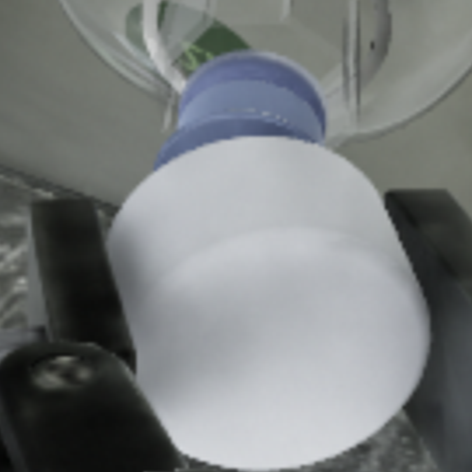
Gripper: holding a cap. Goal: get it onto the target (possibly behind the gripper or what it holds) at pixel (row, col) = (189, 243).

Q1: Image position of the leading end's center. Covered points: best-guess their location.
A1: (245, 256)

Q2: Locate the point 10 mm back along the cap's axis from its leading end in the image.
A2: (263, 313)

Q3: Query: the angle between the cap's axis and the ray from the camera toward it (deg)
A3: 38°

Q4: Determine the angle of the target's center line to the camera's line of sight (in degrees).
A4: 40°

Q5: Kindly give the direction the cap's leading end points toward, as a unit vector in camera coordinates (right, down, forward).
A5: [-0.04, -0.50, 0.87]

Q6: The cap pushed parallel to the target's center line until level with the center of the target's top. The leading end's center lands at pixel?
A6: (250, 219)

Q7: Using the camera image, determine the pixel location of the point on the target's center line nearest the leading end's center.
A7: (238, 226)

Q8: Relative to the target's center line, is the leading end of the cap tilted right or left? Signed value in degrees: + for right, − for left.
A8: -15

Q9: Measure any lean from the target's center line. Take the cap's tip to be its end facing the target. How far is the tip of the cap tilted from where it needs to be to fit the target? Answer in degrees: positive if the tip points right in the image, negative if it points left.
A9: -15°

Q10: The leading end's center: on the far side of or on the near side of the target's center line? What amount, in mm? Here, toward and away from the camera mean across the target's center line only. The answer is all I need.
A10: Far side, 4.3 mm

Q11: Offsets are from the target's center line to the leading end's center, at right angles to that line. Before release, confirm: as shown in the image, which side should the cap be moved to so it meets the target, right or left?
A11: Left

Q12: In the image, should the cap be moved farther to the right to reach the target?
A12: No

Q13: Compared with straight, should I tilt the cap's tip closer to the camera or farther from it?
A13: Closer to the camera.

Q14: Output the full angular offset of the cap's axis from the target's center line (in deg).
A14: 16°
